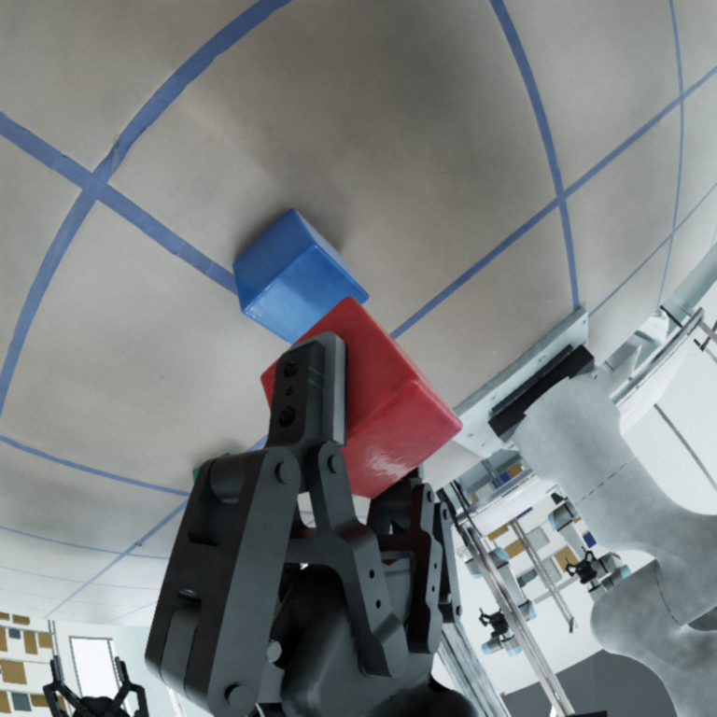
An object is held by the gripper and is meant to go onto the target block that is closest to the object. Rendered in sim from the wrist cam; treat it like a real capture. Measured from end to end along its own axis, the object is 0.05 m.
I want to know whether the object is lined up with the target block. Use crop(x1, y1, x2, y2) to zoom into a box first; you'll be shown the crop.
crop(160, 140, 540, 520)
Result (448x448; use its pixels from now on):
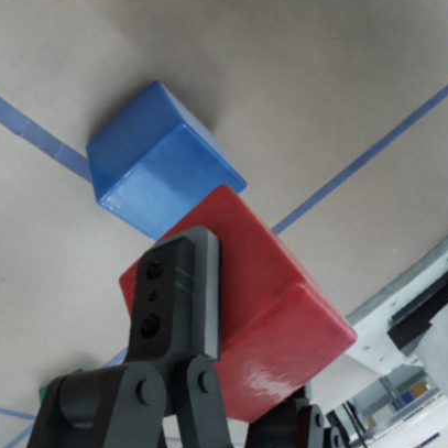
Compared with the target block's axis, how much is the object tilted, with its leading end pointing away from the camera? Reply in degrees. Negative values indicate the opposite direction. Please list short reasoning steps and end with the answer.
If it were straight, the object would be seen about 50° from end-on
It's seen about 46° from end-on
Its rear end leans 50 - 46 = 4° towards the camera, so its leading end points away from the camera
Final answer: +4
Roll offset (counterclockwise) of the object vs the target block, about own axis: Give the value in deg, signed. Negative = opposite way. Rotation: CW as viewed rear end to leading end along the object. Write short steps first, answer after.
Across its leading end, its midline runs from [160, 304] to [259, 217]
Matched to the target block, that would run from [162, 305] to [257, 216]
So it's rolled about 2° clockwise
Final answer: -2
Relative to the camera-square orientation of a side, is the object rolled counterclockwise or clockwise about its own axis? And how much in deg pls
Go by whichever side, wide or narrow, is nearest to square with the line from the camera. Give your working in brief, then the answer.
Across its leading end, its midline runs from [160, 304] to [259, 217]
Square to the camera, that would run from [151, 296] to [265, 228]
So it's rolled about 15° counterclockwise
Final answer: counterclockwise, 15 degrees
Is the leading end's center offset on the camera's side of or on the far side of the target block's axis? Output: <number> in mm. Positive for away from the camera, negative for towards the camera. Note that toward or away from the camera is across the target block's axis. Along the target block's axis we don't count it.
+0.3
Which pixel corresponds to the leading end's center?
[208, 262]
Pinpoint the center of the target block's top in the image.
[176, 194]
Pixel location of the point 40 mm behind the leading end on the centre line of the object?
[257, 345]
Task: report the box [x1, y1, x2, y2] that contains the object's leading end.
[114, 178, 288, 326]
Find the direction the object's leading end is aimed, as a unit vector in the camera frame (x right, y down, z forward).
[-0.41, -0.61, 0.67]
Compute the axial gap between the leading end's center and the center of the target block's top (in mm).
41.4 mm
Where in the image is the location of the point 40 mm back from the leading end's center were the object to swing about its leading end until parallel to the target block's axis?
[252, 352]
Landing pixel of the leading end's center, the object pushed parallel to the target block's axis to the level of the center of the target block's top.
[176, 195]
